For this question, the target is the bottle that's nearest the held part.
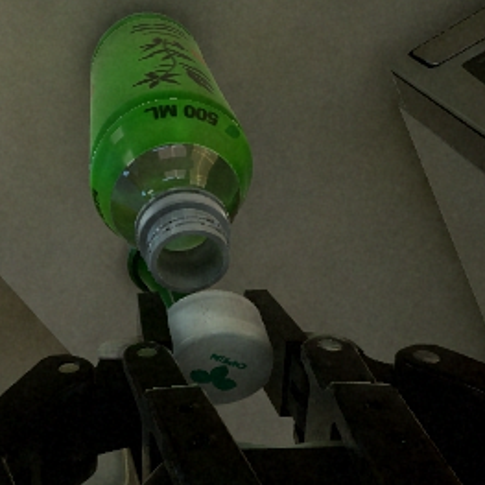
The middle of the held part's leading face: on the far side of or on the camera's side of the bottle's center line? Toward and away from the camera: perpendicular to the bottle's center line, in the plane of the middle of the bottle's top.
Far side
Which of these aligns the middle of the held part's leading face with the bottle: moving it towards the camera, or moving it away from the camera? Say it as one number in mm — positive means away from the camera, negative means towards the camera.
-9
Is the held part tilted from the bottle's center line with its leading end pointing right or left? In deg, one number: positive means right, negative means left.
0
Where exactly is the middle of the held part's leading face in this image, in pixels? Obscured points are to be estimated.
(208, 327)
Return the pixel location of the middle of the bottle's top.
(190, 263)
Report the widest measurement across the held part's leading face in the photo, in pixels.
104 px
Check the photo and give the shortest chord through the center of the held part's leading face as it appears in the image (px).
73 px
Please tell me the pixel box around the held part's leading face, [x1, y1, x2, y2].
[157, 287, 260, 362]
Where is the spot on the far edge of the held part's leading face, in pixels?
(216, 361)
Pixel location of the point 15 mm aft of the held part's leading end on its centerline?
(218, 365)
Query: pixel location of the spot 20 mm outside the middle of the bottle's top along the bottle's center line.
(199, 304)
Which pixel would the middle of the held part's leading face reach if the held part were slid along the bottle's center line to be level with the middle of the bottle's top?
(198, 282)
